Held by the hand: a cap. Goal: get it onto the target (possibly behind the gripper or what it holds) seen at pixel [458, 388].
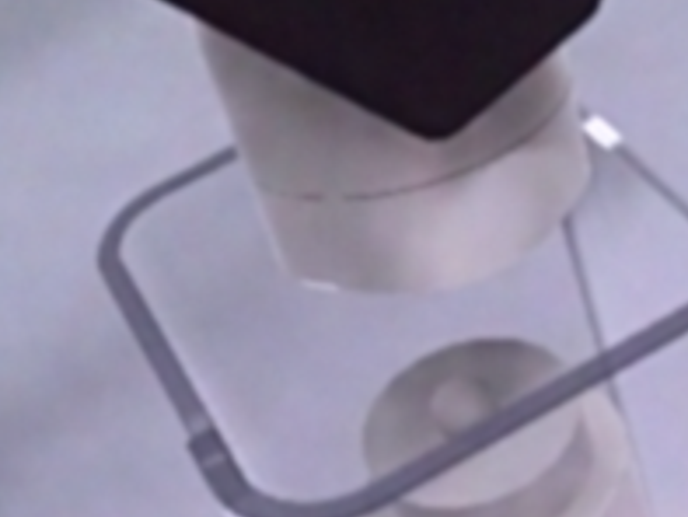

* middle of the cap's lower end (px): [432, 207]
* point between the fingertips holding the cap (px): [434, 16]
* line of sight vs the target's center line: 46°
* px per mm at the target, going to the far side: 8.4
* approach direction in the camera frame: [0.23, 0.63, 0.74]
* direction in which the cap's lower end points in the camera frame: [0.22, 0.76, 0.61]
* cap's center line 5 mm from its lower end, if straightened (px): [413, 154]
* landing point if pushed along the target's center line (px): [490, 369]
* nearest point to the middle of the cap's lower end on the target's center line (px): [395, 228]

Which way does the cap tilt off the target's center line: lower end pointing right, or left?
left

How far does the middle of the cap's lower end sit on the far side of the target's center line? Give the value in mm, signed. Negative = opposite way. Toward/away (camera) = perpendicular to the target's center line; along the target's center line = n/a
0.8

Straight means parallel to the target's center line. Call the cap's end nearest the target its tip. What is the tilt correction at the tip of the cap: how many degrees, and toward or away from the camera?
10° away from the camera

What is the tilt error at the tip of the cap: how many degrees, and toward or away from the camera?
10° toward the camera

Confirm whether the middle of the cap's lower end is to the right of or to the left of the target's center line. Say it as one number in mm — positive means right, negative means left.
3.1
